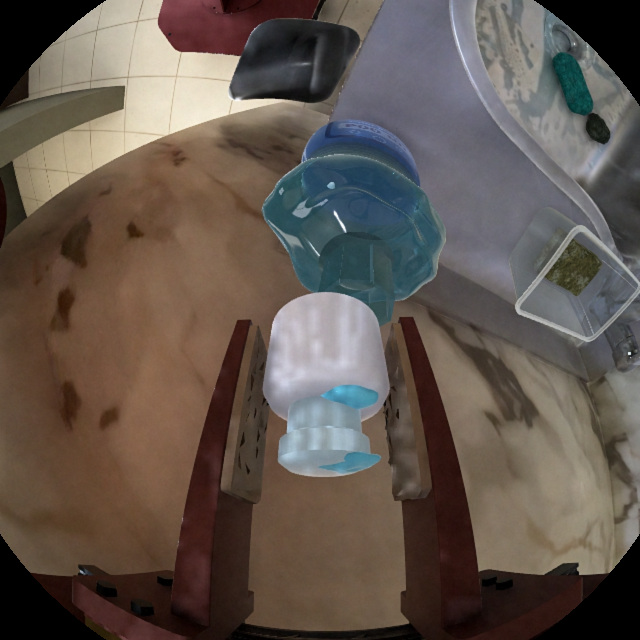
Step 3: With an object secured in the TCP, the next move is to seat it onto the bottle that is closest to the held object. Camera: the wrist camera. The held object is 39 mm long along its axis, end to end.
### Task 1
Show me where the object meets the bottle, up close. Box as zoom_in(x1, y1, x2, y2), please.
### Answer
zoom_in(110, 170, 470, 530)
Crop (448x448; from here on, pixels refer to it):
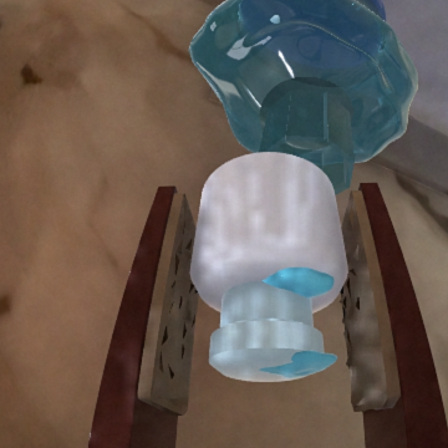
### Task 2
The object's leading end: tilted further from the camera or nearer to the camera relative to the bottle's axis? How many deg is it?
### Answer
further, 5°
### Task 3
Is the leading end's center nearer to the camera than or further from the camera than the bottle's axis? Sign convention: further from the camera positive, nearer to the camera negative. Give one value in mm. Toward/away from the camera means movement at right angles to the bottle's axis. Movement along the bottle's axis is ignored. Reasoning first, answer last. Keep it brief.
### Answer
Leading end at (268, 204), bottle at (305, 172)
Gap along the axis ≈ 12.0 mm
Pushed straight on, it lands at (273, 167)
Its miss has a component of 1.0 px nearer to the camera
Scale that way ≈ 2.72 px/mm
Offset = 1.0 / 2.72 = 0.4 mm
Final answer: -0.4
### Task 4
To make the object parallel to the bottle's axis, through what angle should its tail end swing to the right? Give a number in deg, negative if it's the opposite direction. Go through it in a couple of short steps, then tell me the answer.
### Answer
Leading end at (268, 204)
30 mm back along its center line: (269, 328)
If it were straight, that would be at (247, 331)
The difference has a component of 21.4 px to the right
At about 5.53 px/mm, that's 21.4 / 5.53 = 3.9 mm
Its tail end leans asin(3.9 / 30) = 7° that way, so its leading end points to the left
Final answer: -7
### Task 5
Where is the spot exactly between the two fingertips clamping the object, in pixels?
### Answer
(268, 224)
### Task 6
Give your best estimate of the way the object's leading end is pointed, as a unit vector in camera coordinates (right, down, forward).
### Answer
[0.00, -0.70, 0.72]
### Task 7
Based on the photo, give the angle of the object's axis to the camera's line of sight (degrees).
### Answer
47°
